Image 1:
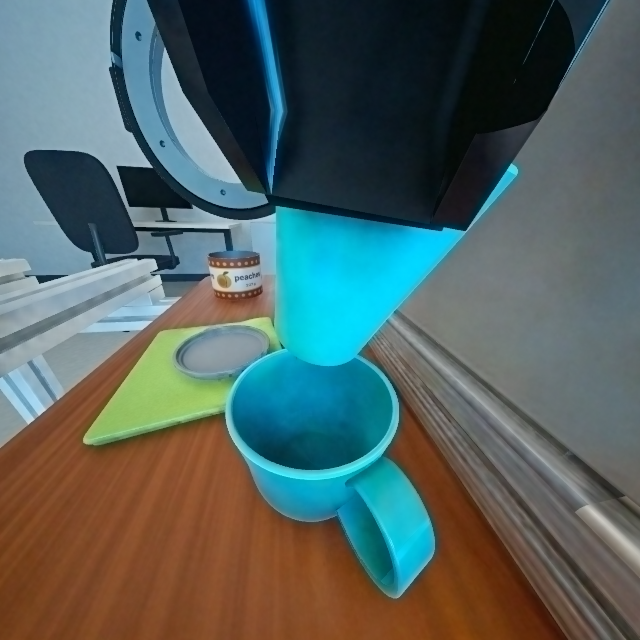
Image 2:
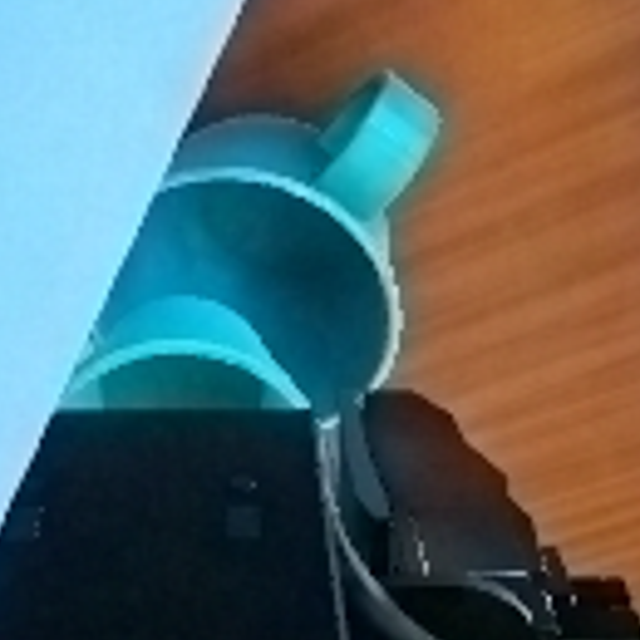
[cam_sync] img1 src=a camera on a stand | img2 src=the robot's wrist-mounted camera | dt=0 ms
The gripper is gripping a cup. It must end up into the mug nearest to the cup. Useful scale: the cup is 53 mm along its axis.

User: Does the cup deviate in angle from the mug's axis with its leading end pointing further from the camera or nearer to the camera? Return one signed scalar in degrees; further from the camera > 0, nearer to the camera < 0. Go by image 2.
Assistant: 21.5

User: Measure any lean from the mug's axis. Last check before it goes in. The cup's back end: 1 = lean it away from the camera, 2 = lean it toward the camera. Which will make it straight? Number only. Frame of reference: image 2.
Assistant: 1

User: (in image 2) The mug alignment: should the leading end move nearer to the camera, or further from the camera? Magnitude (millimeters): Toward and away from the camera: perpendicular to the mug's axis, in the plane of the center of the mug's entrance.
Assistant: nearer, 2.4 mm

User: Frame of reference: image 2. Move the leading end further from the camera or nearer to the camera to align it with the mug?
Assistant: nearer

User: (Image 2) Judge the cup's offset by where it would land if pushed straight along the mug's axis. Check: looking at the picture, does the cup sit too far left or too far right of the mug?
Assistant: Too far left
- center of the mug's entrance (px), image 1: (313, 388)
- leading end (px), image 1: (318, 330)
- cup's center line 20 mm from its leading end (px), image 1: (337, 281)
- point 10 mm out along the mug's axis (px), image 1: (314, 365)
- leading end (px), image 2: (182, 382)
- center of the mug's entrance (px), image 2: (237, 316)
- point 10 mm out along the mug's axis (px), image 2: (227, 346)
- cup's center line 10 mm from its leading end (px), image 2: (181, 399)
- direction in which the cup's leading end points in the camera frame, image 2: [-0.07, -0.22, 0.97]
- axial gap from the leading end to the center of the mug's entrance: 20.4 mm
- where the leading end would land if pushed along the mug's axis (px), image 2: (205, 317)
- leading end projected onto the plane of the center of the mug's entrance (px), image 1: (317, 377)

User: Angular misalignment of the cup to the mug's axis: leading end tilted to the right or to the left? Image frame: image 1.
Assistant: left

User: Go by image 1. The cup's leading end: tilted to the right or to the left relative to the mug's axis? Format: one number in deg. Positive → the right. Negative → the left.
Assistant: -13.7
